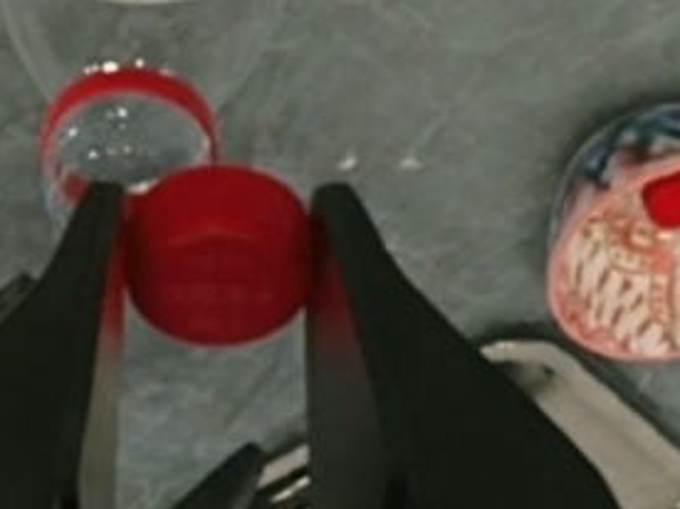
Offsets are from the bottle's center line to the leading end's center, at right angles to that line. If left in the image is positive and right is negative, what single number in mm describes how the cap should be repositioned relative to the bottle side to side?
+14.3 mm

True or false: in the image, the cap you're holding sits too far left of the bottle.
False

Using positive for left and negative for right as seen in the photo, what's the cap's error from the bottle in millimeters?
-14.3 mm

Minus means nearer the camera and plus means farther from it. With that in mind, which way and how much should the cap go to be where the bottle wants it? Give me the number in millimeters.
-3.8 mm
